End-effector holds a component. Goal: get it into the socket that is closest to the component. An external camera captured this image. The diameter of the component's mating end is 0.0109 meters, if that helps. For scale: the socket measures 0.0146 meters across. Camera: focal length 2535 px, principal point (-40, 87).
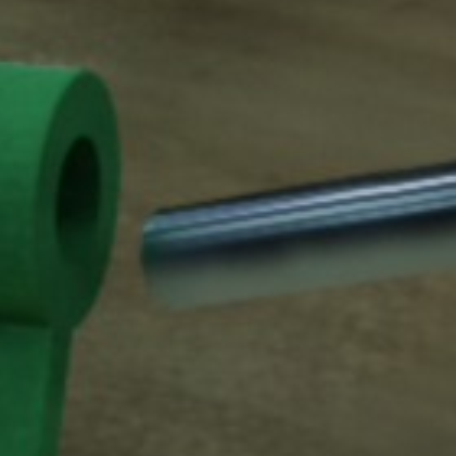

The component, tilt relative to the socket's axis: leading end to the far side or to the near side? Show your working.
If it were straight, the component would be seen about 73° from end-on
It's seen about 58° from end-on
Its back end leans 73 - 58 = 15° to the near side, so its leading end points to the far side
So: Far side
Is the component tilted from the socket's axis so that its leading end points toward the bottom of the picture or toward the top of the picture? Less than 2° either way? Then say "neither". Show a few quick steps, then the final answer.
Leading end at (166, 259)
20 mm back along its center line: (330, 233)
If it were straight, that would be at (350, 278)
The difference has a component of 42.8 px toward the top of the picture
At about 9.71 px/mm, that's 42.8 / 9.71 = 4.4 mm
Its back end leans asin(4.4 / 20) = 13° that way, so its leading end points toward the bottom of the picture
So: Down
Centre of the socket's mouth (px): (78, 201)
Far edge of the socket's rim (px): (99, 204)
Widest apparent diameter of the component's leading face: 101 px
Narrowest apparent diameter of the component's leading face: 53 px
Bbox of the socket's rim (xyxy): [55, 135, 100, 267]
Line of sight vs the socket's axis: 71°
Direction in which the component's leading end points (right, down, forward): [-0.79, 0.17, 0.58]
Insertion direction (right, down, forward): [-0.93, -0.08, 0.37]
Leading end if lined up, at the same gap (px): (170, 210)
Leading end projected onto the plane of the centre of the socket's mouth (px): (74, 249)
